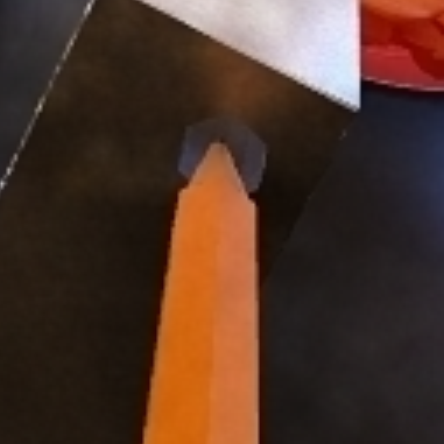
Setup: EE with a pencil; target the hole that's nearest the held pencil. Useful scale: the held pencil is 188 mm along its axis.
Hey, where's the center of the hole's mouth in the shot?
(222, 157)
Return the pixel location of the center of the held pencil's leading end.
(219, 138)
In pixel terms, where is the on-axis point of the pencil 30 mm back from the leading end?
(207, 315)
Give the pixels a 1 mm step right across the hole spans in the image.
9.4
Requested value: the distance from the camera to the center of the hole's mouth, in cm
11.9 cm
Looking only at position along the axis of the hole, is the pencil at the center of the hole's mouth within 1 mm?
yes
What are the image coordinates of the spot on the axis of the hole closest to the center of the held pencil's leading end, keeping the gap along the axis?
(221, 161)
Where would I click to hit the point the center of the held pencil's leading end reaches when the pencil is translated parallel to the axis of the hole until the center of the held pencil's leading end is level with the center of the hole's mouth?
(219, 135)
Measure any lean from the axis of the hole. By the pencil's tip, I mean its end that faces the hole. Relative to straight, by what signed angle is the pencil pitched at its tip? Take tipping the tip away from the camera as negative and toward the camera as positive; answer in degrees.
-4°
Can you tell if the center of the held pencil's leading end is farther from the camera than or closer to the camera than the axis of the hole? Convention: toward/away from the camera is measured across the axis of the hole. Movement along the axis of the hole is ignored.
closer
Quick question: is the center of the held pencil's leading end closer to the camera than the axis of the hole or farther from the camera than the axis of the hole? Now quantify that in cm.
closer, 0.24 cm
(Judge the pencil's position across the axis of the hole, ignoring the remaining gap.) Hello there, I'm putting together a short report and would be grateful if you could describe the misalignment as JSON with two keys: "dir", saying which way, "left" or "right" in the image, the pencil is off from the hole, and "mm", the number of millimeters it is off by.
{"dir": "left", "mm": 0.9}
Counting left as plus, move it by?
-0.9 mm
